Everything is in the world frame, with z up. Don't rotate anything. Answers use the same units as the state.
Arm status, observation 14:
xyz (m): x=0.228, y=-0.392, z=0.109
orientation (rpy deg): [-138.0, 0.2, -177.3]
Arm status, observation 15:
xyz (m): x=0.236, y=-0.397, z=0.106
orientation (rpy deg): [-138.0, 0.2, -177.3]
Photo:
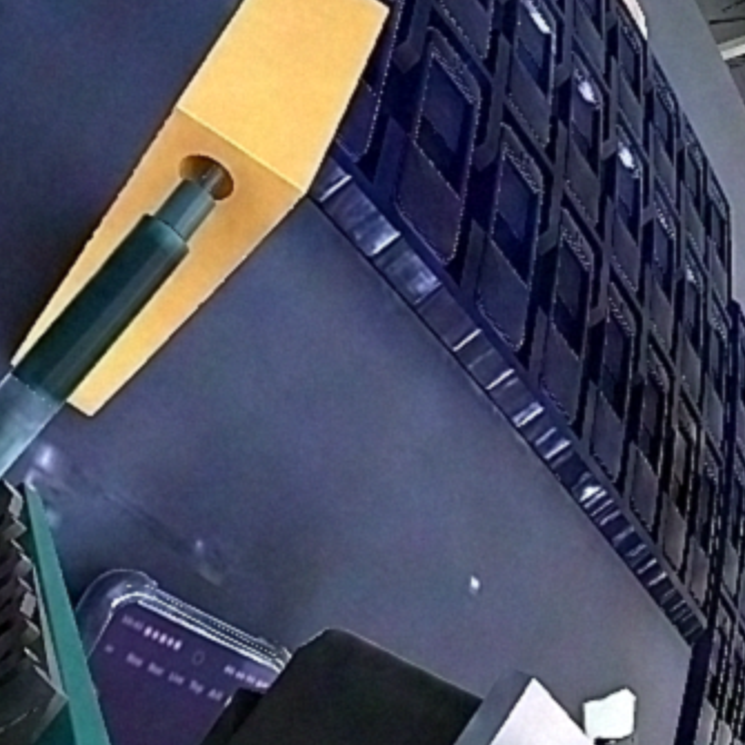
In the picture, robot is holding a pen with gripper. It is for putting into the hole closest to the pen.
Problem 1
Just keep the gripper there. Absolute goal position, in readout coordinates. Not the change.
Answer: x=0.236, y=-0.397, z=0.106
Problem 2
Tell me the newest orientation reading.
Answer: [-138.0, 0.2, -177.3]
